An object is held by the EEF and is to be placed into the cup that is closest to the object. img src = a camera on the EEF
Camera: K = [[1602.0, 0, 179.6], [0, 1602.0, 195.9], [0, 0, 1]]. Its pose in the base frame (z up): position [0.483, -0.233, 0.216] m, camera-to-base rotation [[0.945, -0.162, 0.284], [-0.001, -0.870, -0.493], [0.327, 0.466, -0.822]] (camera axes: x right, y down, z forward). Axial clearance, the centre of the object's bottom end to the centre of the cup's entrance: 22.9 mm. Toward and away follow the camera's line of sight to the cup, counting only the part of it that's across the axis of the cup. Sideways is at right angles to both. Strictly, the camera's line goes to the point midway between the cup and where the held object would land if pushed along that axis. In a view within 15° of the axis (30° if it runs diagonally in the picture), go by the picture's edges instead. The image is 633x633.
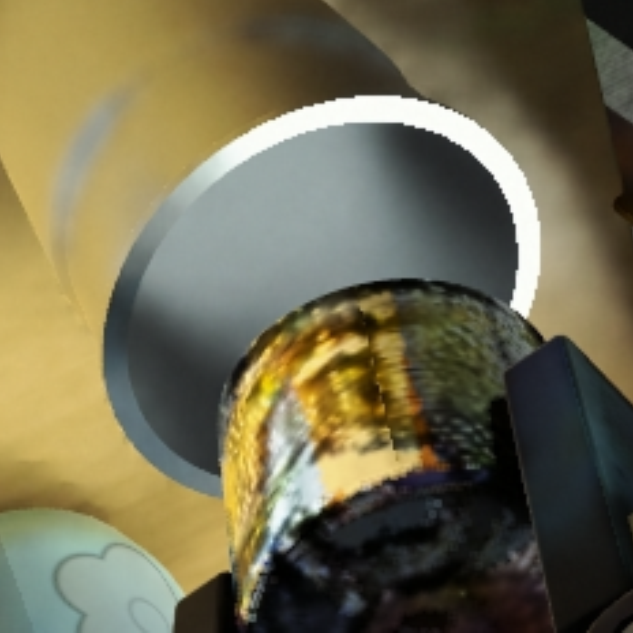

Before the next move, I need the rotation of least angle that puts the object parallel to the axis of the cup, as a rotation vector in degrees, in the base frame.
[-4, 15, 0]

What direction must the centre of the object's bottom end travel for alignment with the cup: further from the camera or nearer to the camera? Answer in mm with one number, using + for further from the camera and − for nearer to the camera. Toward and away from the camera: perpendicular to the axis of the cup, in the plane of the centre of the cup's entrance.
3

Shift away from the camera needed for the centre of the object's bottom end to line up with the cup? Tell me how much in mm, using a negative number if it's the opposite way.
3

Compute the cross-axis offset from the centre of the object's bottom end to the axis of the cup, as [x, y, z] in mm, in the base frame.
[2.9, -1.6, 0.0]

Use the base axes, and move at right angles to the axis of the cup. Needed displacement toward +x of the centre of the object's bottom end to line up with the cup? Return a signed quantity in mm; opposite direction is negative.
3

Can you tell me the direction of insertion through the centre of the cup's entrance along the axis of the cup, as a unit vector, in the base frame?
[0.00, 0.00, -1.00]
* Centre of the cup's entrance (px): x=327, y=310
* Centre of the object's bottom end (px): x=388, y=413
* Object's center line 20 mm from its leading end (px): x=423, y=548
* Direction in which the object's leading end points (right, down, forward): [-0.06, -0.55, 0.83]
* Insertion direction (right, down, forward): [-0.33, -0.47, 0.82]
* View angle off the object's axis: 43 degrees
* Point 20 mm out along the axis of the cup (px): x=400, y=404
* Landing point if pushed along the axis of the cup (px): x=306, y=304
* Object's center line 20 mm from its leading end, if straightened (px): x=476, y=530
